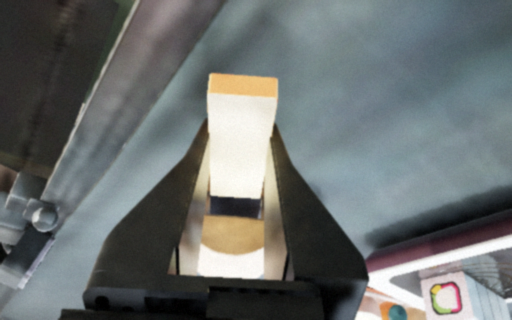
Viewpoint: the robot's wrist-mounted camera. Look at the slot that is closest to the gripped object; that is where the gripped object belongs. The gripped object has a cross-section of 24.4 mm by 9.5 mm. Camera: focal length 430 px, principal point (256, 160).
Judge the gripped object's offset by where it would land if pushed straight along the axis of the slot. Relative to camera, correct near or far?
Near
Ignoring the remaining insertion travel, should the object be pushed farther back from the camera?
No.
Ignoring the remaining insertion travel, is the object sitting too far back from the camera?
Yes.
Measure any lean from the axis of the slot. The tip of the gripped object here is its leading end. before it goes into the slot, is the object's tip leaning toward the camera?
no
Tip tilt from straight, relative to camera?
2° away from the camera.
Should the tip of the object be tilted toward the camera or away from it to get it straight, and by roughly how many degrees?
Toward the camera, 2°
